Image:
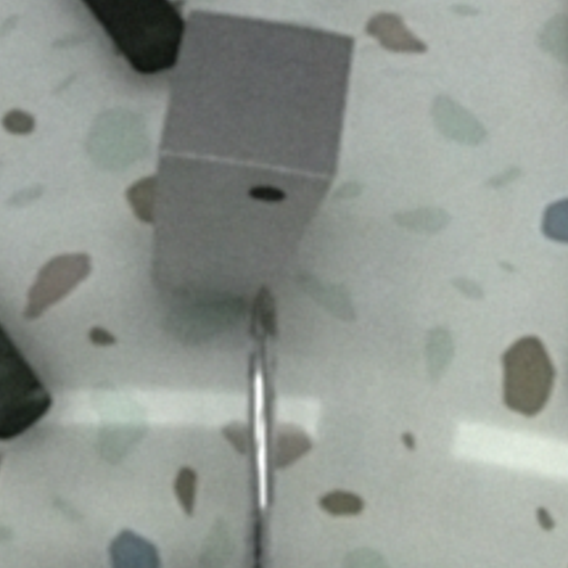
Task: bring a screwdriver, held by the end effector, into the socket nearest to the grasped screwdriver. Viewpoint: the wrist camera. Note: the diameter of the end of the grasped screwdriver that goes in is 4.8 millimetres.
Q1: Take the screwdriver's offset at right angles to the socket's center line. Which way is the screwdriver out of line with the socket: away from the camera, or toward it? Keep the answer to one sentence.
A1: It is out of line away from the camera.
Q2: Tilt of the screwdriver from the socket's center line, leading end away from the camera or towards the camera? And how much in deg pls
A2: away, 2°
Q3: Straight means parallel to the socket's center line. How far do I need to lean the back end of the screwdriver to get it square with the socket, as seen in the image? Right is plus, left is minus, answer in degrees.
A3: -6°
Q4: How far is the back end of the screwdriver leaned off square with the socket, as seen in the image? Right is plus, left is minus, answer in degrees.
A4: 6°
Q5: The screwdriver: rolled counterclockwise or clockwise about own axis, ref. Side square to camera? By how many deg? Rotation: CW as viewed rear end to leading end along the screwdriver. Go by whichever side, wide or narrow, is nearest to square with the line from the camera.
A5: Unclear from this view: probably between 36° clockwise and 7° counterclockwise. A closer look or another angle would help.
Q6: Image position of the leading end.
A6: (264, 285)
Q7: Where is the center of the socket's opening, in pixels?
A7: (266, 194)
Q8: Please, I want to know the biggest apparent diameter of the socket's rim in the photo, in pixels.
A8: 40 px
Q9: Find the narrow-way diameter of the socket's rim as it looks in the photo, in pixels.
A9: 17 px
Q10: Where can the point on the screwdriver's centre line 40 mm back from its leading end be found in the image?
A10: (259, 505)
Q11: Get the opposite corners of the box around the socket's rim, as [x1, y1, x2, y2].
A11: [247, 185, 286, 202]
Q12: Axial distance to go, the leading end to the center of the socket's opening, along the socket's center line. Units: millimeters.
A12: 16.9 mm
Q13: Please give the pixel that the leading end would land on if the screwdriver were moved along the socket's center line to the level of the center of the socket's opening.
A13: (276, 205)
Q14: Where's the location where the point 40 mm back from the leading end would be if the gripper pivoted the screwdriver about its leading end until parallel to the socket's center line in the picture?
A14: (234, 504)
